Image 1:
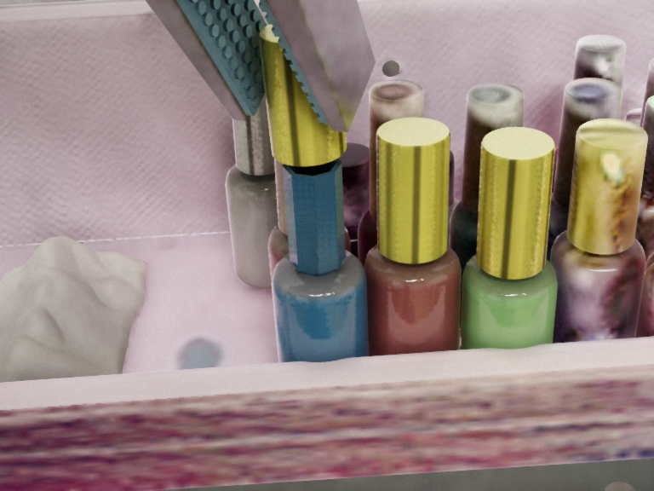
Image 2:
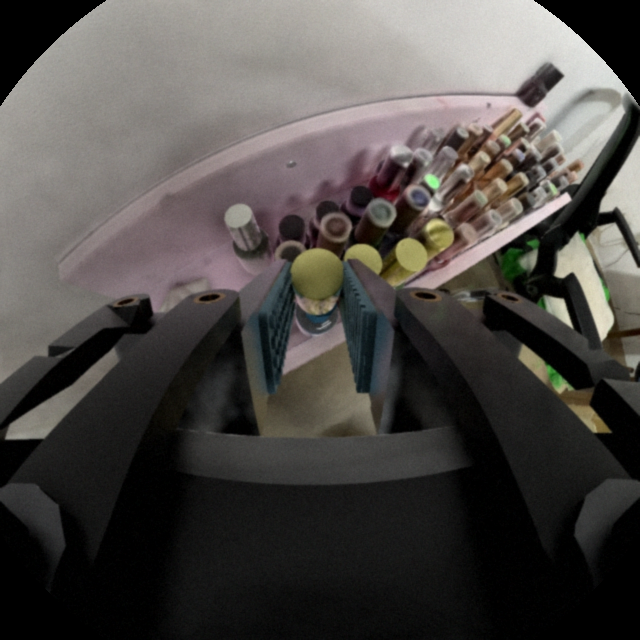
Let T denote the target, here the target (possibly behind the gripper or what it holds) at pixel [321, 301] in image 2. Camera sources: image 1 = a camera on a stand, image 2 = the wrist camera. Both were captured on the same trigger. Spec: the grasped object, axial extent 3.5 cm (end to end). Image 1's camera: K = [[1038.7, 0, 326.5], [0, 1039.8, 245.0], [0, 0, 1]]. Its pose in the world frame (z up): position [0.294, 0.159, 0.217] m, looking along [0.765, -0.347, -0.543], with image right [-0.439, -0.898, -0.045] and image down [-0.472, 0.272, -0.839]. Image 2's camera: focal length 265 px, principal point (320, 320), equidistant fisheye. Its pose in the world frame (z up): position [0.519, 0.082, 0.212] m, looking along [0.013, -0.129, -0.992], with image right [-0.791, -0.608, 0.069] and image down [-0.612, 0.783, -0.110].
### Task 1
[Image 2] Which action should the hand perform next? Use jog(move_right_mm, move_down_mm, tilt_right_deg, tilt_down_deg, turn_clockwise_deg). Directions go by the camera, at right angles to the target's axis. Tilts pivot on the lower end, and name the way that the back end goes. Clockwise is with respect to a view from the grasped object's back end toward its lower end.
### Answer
jog(2.4, 3.4, 3, 1, 0)
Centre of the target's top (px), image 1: (312, 164)
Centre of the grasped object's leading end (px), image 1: (309, 150)
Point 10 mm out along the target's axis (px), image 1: (310, 131)
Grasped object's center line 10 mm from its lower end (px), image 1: (306, 117)
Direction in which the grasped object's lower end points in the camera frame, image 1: [0.08, 0.86, 0.50]
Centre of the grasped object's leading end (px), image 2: (317, 294)
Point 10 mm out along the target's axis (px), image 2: (323, 298)
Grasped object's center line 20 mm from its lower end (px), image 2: (317, 283)
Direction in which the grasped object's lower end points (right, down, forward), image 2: [-0.02, 0.14, 0.99]
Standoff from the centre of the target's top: 2 mm
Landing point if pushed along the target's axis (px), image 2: (316, 295)
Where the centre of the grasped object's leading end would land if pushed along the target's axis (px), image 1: (309, 157)
